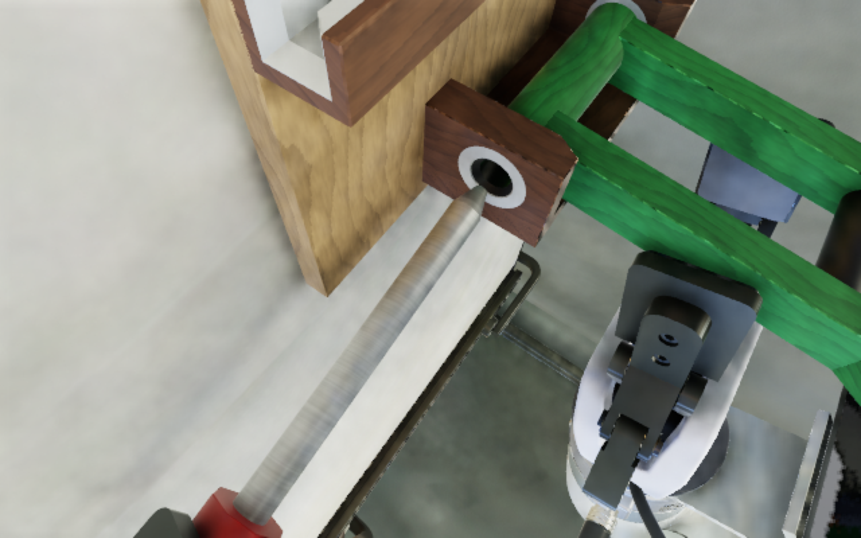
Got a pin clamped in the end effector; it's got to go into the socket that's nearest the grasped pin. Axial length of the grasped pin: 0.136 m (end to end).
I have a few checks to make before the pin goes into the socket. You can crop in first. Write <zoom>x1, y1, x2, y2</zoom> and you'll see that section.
<zoom>380, 90, 560, 270</zoom>
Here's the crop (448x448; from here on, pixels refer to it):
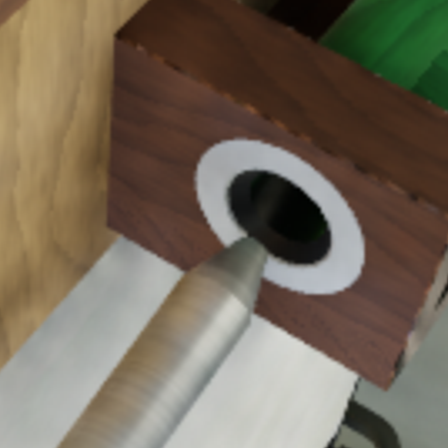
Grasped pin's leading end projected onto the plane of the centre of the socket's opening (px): (269, 229)
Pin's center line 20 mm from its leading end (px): (151, 390)
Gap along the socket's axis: 2.9 mm
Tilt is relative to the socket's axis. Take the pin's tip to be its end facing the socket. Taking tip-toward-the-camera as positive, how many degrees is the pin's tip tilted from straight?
9 degrees
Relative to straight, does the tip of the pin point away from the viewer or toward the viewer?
toward
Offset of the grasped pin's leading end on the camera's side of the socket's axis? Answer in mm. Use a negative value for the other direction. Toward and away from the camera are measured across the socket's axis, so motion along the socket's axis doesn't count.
-2.7
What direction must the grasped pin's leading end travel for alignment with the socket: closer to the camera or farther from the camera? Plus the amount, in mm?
Closer, 2.7 mm
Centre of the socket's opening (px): (279, 218)
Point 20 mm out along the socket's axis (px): (173, 345)
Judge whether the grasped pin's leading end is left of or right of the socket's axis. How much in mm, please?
Left, 0.1 mm
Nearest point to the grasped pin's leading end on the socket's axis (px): (264, 235)
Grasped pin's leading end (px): (254, 246)
